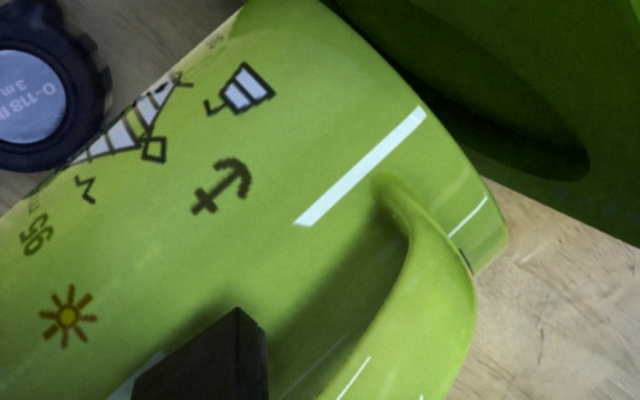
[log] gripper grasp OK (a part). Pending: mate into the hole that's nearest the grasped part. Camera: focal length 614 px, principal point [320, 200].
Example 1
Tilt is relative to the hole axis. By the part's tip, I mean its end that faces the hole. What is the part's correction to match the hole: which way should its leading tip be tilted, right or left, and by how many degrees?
Left, 13.5 degrees
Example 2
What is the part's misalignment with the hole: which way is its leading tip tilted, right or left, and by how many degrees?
Right, 13.5 degrees
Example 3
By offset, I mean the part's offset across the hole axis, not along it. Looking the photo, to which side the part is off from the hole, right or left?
Left
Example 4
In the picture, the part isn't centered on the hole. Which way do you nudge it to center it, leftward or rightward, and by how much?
Rightward, 4.3 mm
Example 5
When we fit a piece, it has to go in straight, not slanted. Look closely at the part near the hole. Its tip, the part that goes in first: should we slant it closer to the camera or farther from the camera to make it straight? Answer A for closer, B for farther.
A
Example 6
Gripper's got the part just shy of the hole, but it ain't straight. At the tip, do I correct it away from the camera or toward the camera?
Toward
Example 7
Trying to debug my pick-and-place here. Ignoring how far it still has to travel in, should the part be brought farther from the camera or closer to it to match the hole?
Farther
